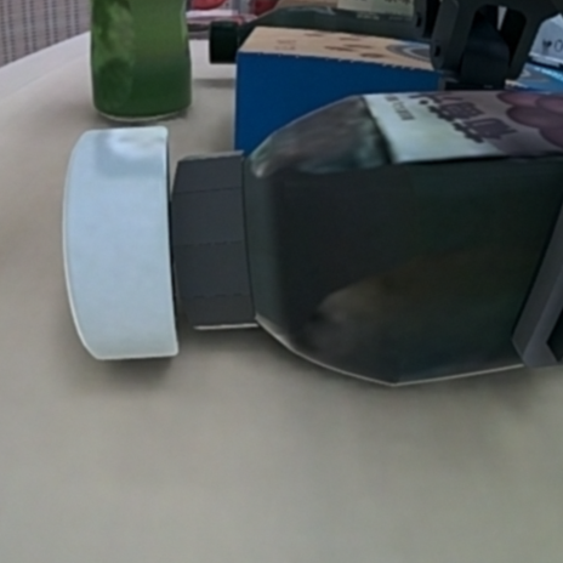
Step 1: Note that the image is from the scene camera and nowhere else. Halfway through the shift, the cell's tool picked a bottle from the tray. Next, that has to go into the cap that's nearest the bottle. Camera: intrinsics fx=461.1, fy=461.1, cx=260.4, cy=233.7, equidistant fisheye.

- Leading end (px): (192, 243)
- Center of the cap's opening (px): (170, 240)
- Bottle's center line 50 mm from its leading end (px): (425, 223)
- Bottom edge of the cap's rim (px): (176, 341)
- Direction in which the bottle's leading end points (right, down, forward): [-0.99, 0.08, 0.05]
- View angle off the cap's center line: 89°
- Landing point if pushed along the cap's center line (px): (171, 244)

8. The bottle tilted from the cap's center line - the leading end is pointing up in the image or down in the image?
Down

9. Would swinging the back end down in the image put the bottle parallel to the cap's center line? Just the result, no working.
Yes

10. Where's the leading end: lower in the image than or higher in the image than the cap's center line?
Lower

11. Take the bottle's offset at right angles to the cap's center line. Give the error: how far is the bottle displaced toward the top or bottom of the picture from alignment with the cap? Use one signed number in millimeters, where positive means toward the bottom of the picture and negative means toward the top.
+0.7 mm

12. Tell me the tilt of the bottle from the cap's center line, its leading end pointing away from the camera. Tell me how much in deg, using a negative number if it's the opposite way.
13
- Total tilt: 13°
